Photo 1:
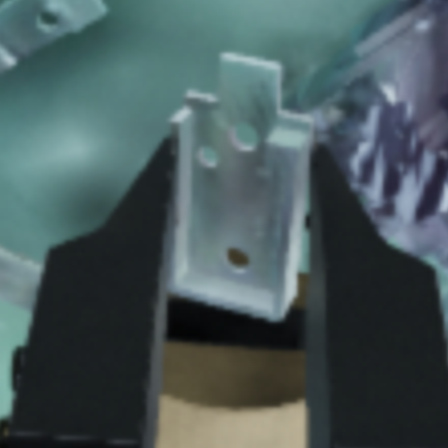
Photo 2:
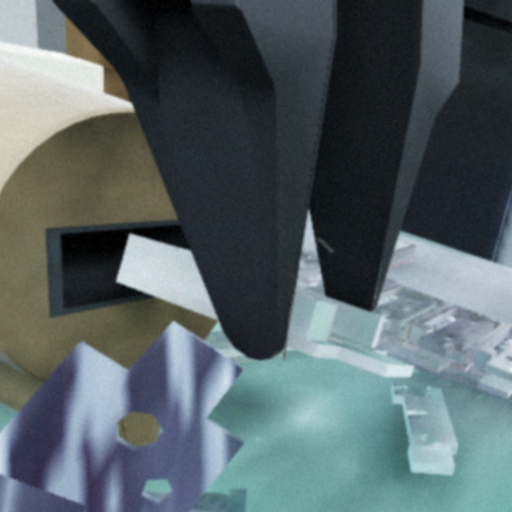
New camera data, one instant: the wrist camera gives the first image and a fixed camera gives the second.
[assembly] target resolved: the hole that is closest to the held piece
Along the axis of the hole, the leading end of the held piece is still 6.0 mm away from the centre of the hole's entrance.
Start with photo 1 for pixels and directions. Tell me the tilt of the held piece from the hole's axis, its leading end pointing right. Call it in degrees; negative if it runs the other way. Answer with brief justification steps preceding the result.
Leading end at (230, 296)
30 mm back along its center line: (241, 119)
If it were straight, that would be at (246, 115)
The difference has a component of 3.9 px left
At about 7.28 px/mm, that's 3.9 / 7.28 = 0.5 mm
Its rear end leans asin(0.5 / 30) = 1° that way, so its leading end points right
=> 1
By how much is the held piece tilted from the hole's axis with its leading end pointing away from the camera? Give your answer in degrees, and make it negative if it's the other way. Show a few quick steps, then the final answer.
If it were straight, the held piece would be seen about 56° from end-on
It's seen about 54° from end-on
Its rear end leans 56 - 54 = 2° closer to the camera, so its leading end points farther from the camera
=> 2
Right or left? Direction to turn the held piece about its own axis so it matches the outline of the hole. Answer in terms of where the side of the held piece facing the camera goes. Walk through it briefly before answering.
Across its leading end, its midline runs from (174, 280) to (288, 311)
Matched to the hole, that would run from (169, 292) to (291, 299)
So it's rolled about 19° left
=> Right
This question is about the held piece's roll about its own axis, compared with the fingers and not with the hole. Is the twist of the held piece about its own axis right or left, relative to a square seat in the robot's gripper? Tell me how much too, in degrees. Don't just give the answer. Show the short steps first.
Across its leading end, its midline runs from (174, 280) to (288, 311)
Square in the fingers, that would run from (169, 292) to (291, 298)
So it's rolled about 20° left
=> Left, 20 degrees
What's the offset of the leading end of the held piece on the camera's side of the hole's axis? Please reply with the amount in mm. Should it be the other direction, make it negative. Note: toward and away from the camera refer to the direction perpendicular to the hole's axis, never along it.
0.9
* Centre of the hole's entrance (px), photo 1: (231, 324)
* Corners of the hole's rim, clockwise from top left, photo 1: (162, 300), (301, 310), (303, 348), (156, 338)
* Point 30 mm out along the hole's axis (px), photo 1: (246, 151)
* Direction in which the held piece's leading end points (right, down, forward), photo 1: [-0.07, 0.90, 0.43]
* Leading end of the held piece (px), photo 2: (174, 269)
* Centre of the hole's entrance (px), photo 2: (139, 262)
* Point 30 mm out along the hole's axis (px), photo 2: (309, 335)
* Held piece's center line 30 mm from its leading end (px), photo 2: (353, 334)
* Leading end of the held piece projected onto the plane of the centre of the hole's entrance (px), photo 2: (142, 255)
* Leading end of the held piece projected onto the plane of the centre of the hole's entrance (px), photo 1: (227, 327)
